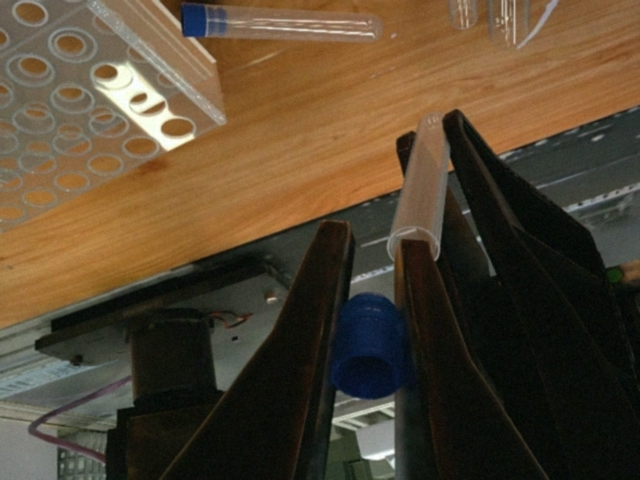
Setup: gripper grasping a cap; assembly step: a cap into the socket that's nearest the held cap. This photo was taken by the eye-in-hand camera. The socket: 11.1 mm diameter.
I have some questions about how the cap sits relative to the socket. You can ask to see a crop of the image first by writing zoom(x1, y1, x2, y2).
zoom(210, 160, 480, 430)
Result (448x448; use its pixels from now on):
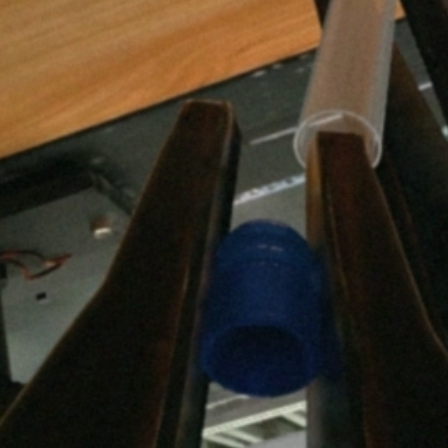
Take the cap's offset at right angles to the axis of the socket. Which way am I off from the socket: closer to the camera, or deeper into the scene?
Closer to the camera.
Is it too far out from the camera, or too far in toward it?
Too far in toward the camera, 1 mm.
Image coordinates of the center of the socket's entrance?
[336, 147]
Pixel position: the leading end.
[265, 247]
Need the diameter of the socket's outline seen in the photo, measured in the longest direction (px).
83 px
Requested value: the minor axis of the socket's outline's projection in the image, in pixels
67 px
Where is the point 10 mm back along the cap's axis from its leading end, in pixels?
[262, 311]
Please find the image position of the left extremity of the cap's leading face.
[219, 241]
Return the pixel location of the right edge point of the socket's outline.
[377, 155]
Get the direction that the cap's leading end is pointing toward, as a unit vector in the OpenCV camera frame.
[0.10, -0.62, 0.78]
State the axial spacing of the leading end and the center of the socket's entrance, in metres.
0.026 m
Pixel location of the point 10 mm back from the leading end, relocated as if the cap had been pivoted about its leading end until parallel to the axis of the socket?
[250, 305]
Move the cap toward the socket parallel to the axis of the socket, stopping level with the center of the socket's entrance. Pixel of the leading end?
[295, 129]
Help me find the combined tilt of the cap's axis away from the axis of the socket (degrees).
8.9°
